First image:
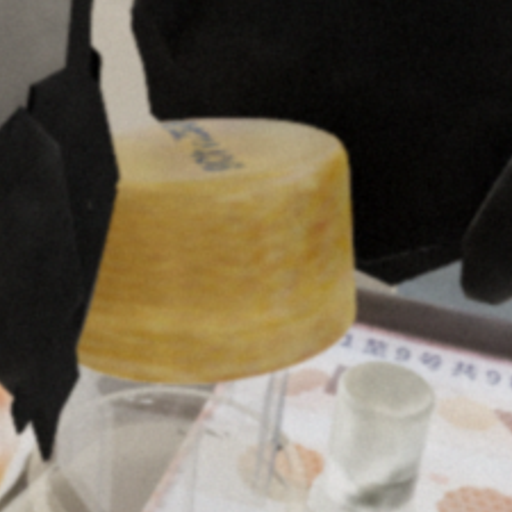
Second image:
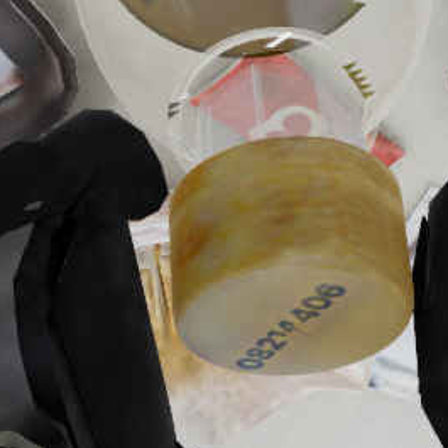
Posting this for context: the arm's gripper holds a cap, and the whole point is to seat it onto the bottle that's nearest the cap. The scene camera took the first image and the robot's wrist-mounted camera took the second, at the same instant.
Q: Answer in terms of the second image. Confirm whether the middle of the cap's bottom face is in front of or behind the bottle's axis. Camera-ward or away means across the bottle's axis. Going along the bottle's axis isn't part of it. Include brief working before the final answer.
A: The second image: leading end at (284, 208), bottle at (283, 195)
The first image: leading end at (205, 318), bottle at (178, 355)
Let g be the gap along the axis, d the offset away from the second image's camera, and s the offset to the right in the second image
s ≈ -0.1 mm
In the second image it looks 1.5 mm out along the axis: 0.65 g + 0.76 d = 1.5
In the first image it looks 2.3 mm across the axis (right is positive): -0.73 d - 0.68 s = 2.3
Solving: g = 5.9 mm, d = -3.1 mm
Final answer: In front
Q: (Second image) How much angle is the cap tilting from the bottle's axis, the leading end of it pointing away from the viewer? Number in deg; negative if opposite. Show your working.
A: If it were straight, the cap would be seen about 42° from end-on
It's seen about 55° from end-on
Its rear end leans 55 - 42 = 13° away from the viewer, so its leading end points toward the viewer
Final answer: -13
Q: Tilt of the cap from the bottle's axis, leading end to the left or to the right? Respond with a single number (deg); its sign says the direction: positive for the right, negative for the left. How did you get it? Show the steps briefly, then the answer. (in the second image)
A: Leading end at (284, 208)
10 mm back along its center line: (290, 275)
If it were straight, that would be at (291, 263)
The difference has a component of 1.9 px to the left
At about 8.35 px/mm, that's 1.9 / 8.35 = 0.2 mm
Its rear end leans asin(0.2 / 10) = 1° that way, so its leading end points to the right
Final answer: 1
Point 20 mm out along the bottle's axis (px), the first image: (193, 176)
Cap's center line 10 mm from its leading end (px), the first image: (198, 220)
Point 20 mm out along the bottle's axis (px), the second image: (296, 306)
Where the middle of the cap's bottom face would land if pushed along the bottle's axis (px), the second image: (281, 177)
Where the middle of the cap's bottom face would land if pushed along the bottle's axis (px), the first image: (200, 368)
